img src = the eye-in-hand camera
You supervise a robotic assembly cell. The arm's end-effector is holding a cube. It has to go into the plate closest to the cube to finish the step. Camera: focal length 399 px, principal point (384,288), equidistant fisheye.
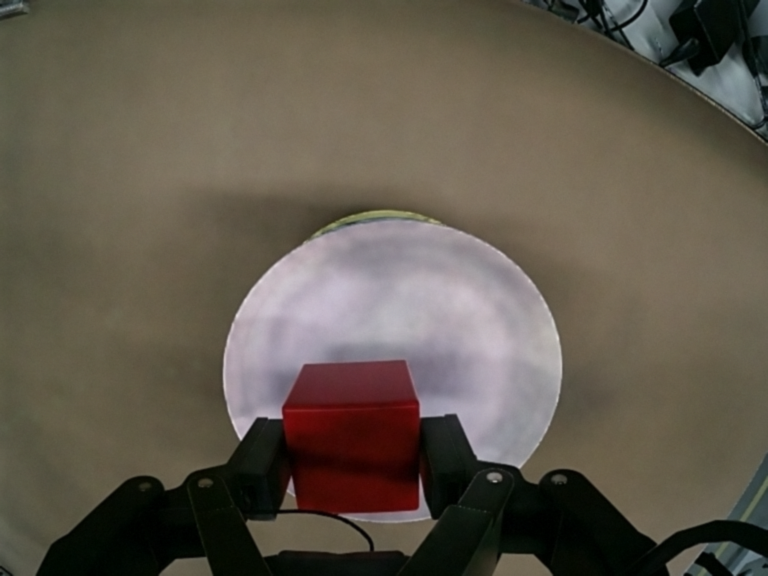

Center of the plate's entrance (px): (394,399)
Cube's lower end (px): (357,409)
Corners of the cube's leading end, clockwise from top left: (302,362), (406,358), (408,450), (312,453)
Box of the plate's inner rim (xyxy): [226, 223, 556, 518]
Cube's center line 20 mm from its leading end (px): (356,428)
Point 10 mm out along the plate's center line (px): (395,408)
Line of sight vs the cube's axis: 25°
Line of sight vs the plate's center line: 30°
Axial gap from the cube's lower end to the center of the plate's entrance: 15.8 mm
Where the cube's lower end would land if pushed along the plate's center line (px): (358,393)
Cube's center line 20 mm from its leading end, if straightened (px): (355,432)
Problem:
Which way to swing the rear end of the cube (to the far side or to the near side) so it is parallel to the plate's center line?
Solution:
Far side
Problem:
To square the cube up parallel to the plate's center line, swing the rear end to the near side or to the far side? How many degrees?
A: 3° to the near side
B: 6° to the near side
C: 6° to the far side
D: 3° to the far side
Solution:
C
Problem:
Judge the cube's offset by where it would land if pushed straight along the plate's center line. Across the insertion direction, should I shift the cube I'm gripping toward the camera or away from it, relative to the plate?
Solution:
I should shift it away from the camera.
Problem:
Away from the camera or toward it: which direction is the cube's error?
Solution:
Toward the camera.
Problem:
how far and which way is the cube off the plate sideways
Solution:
19.0 mm left
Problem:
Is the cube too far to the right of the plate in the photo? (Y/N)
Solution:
N
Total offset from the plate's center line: 19.4 mm
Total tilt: 6°
